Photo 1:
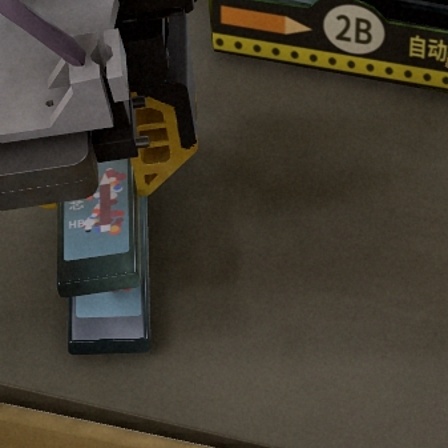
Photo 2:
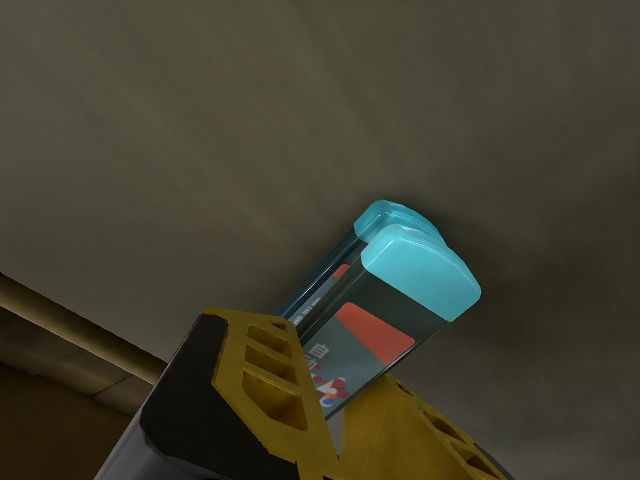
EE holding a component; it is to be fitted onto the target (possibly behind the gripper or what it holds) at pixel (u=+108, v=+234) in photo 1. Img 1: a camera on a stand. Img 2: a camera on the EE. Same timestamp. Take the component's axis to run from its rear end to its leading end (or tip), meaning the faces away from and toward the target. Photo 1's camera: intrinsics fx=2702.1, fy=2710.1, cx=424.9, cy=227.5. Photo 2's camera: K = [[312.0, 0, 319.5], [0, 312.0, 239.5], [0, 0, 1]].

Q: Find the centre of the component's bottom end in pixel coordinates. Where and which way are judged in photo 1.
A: [100, 198]
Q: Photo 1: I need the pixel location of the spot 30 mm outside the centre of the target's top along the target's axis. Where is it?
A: [105, 176]
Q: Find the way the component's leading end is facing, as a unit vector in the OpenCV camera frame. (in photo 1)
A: [0.10, 0.76, 0.64]
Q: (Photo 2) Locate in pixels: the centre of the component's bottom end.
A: [318, 361]
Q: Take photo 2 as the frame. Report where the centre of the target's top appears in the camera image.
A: [317, 328]
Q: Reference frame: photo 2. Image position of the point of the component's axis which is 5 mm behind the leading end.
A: [317, 373]
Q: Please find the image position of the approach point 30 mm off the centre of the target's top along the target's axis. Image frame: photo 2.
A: [320, 409]
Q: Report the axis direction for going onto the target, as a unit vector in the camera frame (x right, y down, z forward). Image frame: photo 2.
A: [-0.03, -0.60, 0.80]
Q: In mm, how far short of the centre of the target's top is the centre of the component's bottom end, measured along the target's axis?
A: 16.2 mm
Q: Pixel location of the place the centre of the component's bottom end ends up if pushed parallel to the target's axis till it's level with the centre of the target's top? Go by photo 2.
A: [317, 321]
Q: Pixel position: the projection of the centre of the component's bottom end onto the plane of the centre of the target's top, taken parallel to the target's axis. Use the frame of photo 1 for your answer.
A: [101, 228]
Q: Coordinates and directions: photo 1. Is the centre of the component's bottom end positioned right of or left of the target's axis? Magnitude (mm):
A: 2.4 mm left
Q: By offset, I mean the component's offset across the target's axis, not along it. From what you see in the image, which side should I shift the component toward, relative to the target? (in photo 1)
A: The right
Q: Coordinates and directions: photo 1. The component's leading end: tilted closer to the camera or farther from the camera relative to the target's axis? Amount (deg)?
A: 4.8° closer
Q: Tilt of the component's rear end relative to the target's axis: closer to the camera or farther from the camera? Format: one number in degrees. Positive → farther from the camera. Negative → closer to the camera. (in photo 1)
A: 4.8
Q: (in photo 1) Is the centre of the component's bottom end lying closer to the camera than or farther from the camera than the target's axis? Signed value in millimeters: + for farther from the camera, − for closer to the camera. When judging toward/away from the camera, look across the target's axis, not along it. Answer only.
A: 3.1
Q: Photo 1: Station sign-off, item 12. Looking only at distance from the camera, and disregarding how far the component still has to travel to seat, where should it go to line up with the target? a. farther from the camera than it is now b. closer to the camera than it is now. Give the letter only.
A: b
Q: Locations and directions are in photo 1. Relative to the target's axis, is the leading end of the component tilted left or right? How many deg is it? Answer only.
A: 8.2° right
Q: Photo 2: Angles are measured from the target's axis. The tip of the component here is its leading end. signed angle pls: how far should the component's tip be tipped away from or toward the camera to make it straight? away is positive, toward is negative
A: -8.6°
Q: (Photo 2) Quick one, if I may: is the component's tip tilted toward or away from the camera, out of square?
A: Away
